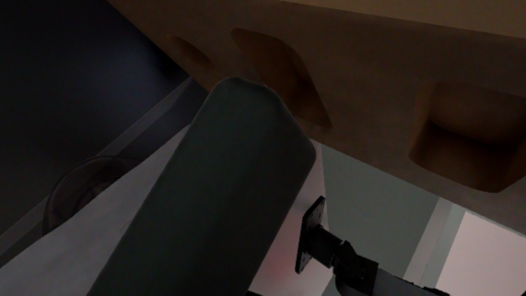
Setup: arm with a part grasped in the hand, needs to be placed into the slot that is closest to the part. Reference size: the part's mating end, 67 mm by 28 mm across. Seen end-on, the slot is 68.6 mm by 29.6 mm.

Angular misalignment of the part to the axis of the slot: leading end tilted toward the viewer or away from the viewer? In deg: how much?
0°

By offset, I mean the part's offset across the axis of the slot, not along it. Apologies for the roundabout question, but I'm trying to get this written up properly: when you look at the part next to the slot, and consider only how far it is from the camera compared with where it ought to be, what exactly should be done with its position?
Move it closer to the camera

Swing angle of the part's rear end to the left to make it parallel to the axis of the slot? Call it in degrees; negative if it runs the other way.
1

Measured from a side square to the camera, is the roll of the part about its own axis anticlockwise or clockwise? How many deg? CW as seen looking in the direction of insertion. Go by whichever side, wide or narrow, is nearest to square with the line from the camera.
29° anticlockwise

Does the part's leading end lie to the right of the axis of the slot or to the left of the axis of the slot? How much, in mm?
2.8 mm right

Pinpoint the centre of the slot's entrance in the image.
(288, 87)

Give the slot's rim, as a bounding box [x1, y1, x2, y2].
[221, 23, 336, 132]

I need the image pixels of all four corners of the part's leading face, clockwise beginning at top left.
(231, 70), (276, 85), (317, 145), (283, 131)

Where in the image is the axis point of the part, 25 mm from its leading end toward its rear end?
(251, 166)

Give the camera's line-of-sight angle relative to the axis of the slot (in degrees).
71

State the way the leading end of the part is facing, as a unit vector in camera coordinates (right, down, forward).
[0.49, -0.86, 0.15]

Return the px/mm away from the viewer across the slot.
0.8

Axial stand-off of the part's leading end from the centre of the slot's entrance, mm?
9.9 mm

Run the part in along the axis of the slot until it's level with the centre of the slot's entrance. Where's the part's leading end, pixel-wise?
(292, 94)

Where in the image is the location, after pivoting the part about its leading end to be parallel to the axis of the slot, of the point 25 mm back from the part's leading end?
(250, 165)
